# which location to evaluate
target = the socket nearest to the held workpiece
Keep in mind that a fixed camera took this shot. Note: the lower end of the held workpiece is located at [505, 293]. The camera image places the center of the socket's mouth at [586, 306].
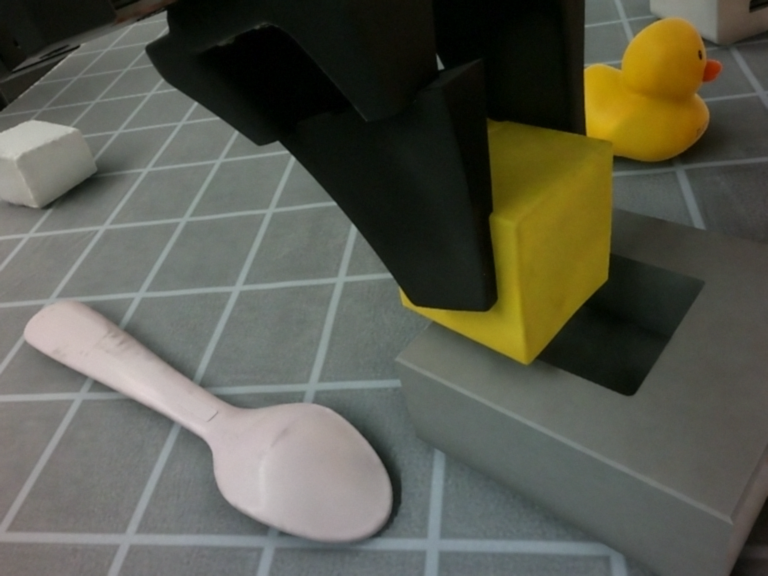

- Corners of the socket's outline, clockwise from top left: [552, 236], [710, 281], [631, 398], [465, 329]
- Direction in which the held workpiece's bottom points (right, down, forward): [0.16, 0.78, 0.60]
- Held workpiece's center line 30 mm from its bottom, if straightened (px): [492, 184]
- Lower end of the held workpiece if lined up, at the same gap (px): [586, 292]
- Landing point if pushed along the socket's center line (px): [507, 307]

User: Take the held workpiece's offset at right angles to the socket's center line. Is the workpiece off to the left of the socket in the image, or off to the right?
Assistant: It's off to the left.

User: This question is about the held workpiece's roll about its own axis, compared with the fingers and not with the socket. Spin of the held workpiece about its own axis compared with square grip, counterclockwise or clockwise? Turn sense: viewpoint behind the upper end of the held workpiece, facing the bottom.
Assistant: Clockwise

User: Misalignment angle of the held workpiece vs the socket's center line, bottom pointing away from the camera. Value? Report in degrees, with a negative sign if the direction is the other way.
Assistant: -3

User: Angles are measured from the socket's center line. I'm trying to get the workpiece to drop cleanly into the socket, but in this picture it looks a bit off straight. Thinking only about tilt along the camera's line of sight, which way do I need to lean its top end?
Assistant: Toward the camera

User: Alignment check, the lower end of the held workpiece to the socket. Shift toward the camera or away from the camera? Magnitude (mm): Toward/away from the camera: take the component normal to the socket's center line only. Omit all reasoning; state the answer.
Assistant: Toward, 1.2 mm

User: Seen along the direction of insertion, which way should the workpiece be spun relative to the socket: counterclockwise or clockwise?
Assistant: It should be spun counterclockwise.

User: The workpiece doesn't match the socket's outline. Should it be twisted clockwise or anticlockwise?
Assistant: anticlockwise
